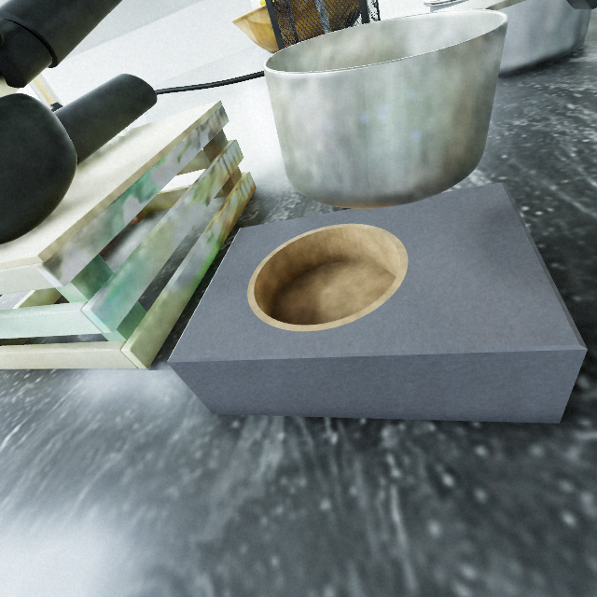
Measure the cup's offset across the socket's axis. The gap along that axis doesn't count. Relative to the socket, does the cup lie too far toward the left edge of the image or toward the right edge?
It lies too far toward the right edge.

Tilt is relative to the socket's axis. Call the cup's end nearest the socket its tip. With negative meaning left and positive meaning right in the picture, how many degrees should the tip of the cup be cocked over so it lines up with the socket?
7°

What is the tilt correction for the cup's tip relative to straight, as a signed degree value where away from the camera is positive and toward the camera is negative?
-2°

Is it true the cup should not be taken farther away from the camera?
No

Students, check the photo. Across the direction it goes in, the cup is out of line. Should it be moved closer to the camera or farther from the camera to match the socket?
Farther
